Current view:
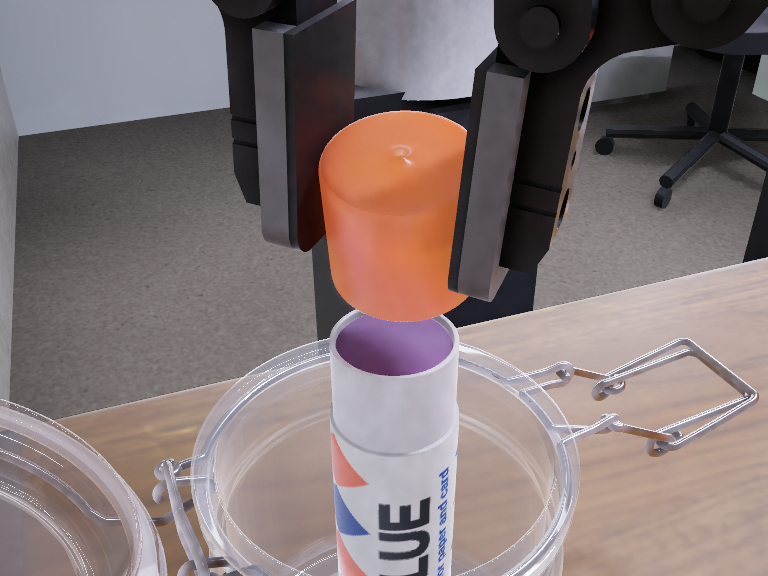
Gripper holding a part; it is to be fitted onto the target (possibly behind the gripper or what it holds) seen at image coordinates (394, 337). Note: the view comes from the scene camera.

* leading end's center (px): (405, 264)
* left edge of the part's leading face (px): (331, 266)
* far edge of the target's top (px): (394, 301)
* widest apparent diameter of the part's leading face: 150 px
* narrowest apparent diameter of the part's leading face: 109 px
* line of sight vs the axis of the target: 53.5°
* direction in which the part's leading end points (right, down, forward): [0.05, 0.66, 0.75]
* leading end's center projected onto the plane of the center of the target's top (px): (405, 338)
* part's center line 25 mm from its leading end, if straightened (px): (406, 135)
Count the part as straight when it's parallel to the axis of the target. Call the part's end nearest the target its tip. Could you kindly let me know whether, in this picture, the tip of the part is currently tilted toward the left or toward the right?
The tip is tilted toward the right.
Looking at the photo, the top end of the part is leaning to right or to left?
left
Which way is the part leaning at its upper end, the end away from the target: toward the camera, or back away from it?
Toward the camera
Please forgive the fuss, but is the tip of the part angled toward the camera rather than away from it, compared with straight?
No
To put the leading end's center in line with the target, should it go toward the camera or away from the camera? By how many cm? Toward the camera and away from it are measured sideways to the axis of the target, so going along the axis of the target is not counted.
away, 0.02 cm
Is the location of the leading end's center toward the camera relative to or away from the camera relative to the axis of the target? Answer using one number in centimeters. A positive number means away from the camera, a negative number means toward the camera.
-0.02
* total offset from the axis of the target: 0.21 cm
